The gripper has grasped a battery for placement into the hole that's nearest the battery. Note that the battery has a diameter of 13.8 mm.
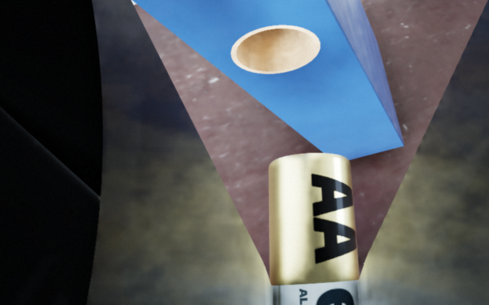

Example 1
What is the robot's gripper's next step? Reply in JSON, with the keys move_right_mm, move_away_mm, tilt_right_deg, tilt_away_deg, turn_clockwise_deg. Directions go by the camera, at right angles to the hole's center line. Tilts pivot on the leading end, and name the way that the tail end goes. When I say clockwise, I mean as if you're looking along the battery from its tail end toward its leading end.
{"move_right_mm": -2.9, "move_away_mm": 1.5, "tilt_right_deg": 6, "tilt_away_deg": -3, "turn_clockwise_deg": 0}
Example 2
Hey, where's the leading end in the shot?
(309, 162)
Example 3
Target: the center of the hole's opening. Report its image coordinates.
(276, 51)
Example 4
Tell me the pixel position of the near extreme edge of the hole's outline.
(272, 29)
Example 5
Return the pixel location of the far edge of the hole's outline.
(279, 70)
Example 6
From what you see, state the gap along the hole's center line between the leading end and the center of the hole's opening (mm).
23.7
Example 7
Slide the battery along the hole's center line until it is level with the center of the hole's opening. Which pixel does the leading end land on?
(290, 45)
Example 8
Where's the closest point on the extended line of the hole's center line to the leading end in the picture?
(293, 167)
